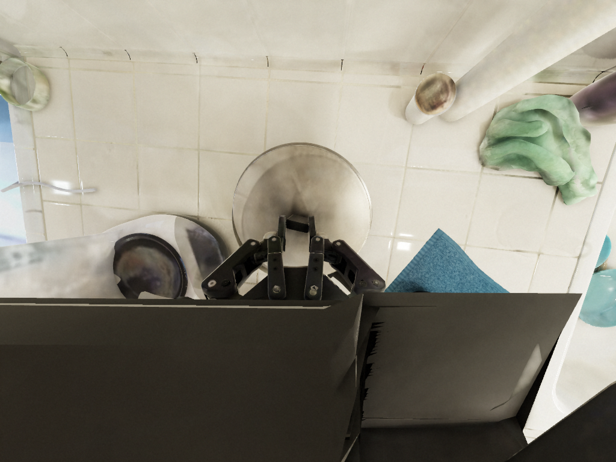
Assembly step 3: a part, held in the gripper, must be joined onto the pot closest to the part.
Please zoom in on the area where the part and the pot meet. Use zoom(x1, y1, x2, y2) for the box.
zoom(160, 60, 450, 350)
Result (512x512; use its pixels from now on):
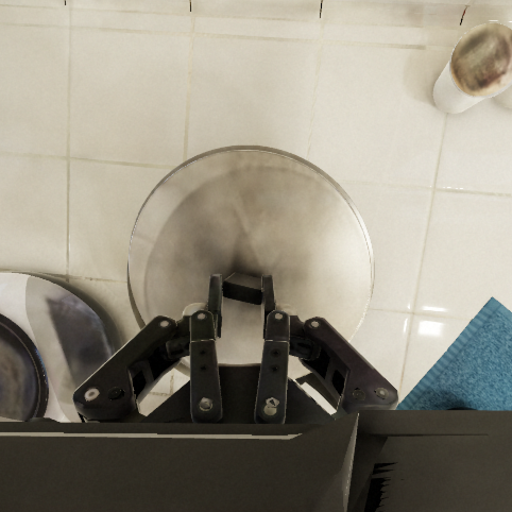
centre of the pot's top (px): (233, 283)
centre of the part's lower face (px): (249, 278)
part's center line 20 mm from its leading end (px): (245, 285)
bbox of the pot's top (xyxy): [126, 166, 346, 389]
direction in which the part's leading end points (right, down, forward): [0.07, -0.32, 0.95]
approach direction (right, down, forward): [0.08, -0.15, 0.99]
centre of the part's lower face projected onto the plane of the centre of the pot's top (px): (251, 276)
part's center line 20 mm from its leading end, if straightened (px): (245, 280)
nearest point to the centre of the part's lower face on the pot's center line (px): (229, 285)
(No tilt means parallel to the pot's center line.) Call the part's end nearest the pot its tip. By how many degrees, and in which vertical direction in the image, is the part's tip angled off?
9.9° up
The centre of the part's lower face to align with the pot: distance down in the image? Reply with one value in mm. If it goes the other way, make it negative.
5.2
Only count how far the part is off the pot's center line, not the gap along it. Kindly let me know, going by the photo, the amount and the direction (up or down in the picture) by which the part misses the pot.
Up, 5.2 mm
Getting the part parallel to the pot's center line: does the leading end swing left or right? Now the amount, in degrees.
0.4 degrees right
